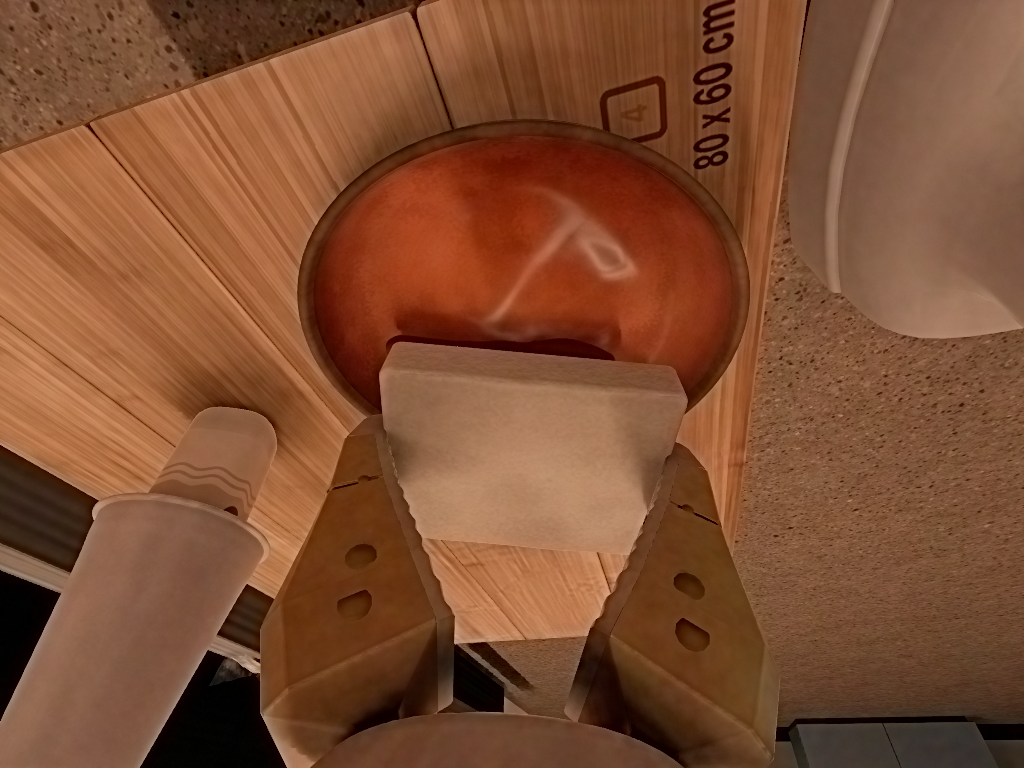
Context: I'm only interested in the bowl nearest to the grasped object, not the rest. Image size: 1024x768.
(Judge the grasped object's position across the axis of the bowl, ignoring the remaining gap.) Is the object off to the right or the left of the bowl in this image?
The right

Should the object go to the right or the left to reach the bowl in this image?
The left

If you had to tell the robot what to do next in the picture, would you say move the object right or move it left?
I'd say move it left.

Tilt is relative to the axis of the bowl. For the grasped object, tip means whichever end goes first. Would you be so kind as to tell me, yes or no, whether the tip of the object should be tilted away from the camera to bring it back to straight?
No

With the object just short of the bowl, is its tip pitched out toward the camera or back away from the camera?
Back away from the camera

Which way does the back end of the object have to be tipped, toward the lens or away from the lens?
Away from the lens

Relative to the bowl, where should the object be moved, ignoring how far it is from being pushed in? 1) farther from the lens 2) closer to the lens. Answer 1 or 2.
1

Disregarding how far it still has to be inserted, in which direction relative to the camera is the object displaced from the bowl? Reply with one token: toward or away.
toward
